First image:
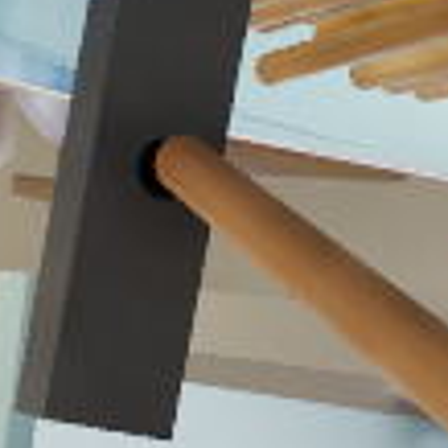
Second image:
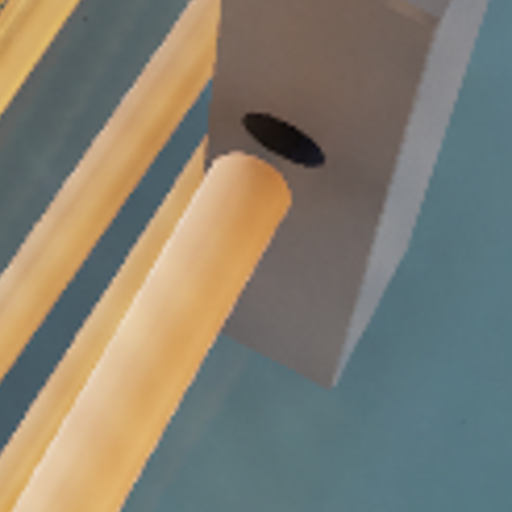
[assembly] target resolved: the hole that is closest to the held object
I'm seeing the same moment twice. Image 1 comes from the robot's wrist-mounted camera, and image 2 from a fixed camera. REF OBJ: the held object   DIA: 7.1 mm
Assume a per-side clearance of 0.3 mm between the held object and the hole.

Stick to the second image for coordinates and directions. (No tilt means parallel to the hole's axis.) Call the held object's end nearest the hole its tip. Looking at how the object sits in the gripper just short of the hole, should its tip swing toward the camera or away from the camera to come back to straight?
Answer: Its tip should swing 13° toward the camera.

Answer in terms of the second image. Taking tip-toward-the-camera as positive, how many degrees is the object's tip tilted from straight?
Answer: -13 degrees
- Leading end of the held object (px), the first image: [182, 162]
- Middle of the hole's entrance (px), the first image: [167, 168]
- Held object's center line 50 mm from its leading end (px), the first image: [288, 248]
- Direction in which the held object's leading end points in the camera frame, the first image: [-0.31, -0.30, 0.90]
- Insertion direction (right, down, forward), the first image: [-0.38, -0.08, 0.92]
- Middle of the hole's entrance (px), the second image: [283, 140]
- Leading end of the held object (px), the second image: [254, 179]
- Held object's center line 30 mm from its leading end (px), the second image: [90, 467]
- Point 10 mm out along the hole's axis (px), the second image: [228, 240]
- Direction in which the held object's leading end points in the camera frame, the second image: [0.44, -0.69, 0.57]
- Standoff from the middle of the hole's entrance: 4.1 mm
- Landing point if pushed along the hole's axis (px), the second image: [276, 139]
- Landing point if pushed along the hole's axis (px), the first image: [173, 164]

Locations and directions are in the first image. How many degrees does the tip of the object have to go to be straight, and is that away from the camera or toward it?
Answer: 6°, toward the camera
